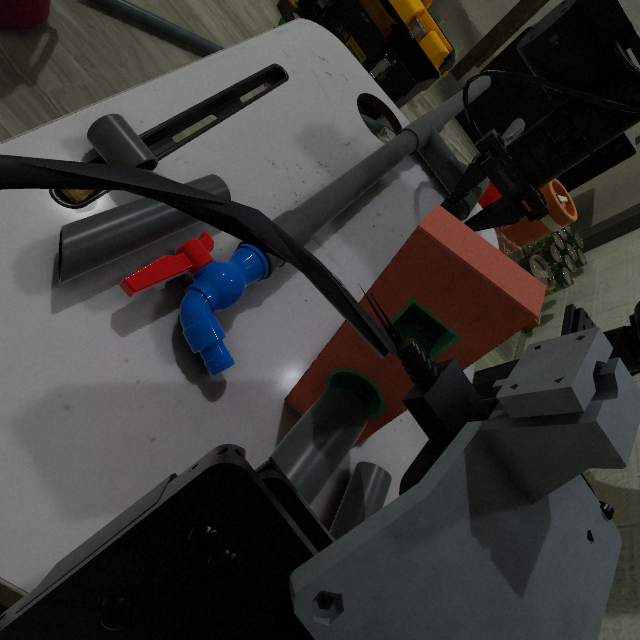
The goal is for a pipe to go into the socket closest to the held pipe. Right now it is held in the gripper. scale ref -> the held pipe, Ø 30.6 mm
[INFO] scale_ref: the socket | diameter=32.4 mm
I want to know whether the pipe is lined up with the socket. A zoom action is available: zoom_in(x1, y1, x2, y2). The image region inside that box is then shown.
zoom_in(260, 330, 450, 520)
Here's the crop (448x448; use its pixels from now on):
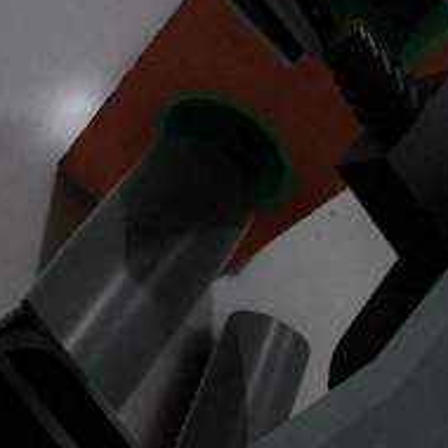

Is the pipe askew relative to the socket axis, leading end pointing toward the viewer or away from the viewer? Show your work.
If it were straight, the pipe would be seen about 56° from end-on
It's seen about 51° from end-on
Its rear end leans 56 - 51 = 5° toward the viewer, so its leading end points away from the viewer
Final answer: away

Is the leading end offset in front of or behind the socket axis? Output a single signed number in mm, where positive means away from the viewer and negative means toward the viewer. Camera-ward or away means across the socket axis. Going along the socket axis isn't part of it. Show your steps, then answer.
Leading end at (199, 186), socket at (222, 150)
Gap along the axis ≈ 8.3 mm
Pushed straight in, it lands at (215, 162)
Its miss has a component of 14.1 px away from the viewer
Scale that way ≈ 2.4 px/mm
Offset = 14.1 / 2.4 = 5.9 mm
Final answer: 5.9

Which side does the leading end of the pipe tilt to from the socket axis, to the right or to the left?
right

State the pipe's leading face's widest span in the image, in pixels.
126

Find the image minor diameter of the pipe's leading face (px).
79

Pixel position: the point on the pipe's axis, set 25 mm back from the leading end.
(146, 256)

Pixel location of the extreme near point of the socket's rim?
(246, 115)

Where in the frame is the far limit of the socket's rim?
(202, 182)

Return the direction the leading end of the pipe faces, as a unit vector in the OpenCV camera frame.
[0.52, -0.46, 0.72]

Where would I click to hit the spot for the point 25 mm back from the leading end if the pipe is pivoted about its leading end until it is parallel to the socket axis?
(147, 264)
